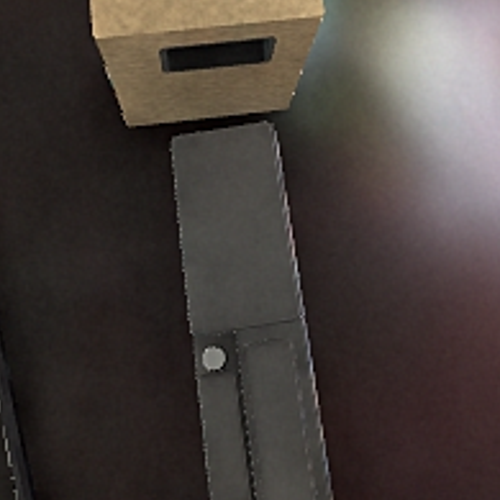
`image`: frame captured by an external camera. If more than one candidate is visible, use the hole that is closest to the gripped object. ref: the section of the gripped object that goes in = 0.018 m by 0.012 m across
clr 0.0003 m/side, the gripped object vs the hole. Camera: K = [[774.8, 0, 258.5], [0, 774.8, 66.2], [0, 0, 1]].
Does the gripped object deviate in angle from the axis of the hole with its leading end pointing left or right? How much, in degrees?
0 degrees
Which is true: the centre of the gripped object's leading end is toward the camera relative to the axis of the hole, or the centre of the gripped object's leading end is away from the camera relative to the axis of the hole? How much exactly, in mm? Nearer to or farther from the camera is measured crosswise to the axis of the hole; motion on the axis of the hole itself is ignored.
toward, 0.7 mm
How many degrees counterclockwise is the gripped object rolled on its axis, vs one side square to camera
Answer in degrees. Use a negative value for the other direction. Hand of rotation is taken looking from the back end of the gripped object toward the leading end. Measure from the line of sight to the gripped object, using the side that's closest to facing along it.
5
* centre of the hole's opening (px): (217, 55)
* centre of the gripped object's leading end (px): (224, 135)
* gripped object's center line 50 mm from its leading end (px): (265, 443)
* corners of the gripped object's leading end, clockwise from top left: (168, 135), (272, 118), (276, 135), (181, 150)
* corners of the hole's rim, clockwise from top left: (165, 49), (270, 38), (264, 61), (168, 71)
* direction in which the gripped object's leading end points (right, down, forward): [-0.14, -0.93, 0.33]
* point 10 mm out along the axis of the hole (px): (224, 107)
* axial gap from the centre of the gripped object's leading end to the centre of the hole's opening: 15.3 mm
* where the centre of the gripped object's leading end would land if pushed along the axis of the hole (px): (214, 54)
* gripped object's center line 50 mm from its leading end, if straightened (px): (262, 442)
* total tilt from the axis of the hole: 1 degree
